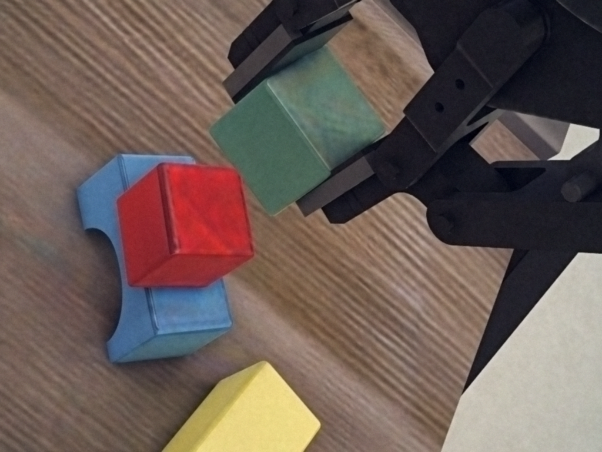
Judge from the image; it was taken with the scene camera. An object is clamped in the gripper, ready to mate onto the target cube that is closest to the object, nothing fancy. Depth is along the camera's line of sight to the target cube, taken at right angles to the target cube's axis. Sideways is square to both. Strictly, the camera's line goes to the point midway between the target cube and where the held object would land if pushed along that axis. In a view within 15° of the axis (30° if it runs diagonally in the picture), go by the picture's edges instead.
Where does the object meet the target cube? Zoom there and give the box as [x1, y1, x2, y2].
[110, 0, 420, 310]
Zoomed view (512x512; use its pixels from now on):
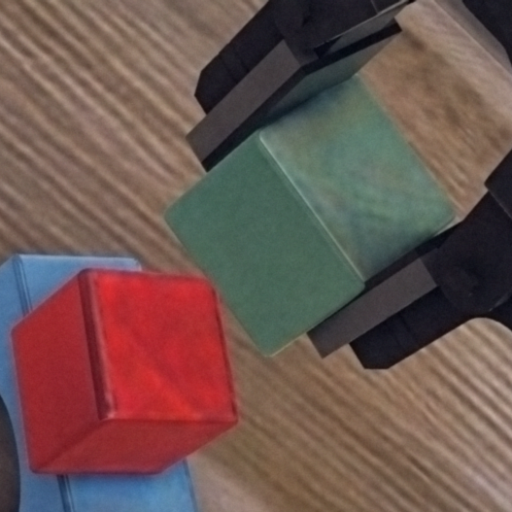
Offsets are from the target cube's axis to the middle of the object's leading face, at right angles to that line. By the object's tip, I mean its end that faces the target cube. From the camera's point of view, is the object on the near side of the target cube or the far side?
The far side.
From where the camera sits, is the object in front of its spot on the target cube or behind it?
behind
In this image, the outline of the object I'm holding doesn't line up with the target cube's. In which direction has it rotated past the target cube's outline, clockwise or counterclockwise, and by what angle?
Counterclockwise, 33°.
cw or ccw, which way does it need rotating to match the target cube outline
cw
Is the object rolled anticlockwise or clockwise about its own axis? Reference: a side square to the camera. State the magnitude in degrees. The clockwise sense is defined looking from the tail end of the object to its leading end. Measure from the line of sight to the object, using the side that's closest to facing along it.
Clockwise, 2 degrees
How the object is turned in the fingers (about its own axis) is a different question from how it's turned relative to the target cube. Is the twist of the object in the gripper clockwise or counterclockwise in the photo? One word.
counterclockwise
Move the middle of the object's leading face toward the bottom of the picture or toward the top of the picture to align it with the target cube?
Down
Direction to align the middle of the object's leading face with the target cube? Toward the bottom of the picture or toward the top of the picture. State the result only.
Down
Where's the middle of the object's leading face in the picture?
(261, 252)
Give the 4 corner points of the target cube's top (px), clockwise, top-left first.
(86, 261), (218, 275), (244, 424), (110, 417)
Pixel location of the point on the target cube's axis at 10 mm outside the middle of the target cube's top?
(196, 322)
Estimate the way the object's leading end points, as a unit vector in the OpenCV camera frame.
[-0.58, 0.38, 0.72]
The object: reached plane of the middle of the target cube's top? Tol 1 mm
No
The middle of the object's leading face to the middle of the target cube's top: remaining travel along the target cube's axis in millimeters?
26.5 mm
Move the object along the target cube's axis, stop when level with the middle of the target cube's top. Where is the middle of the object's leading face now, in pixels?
(179, 311)
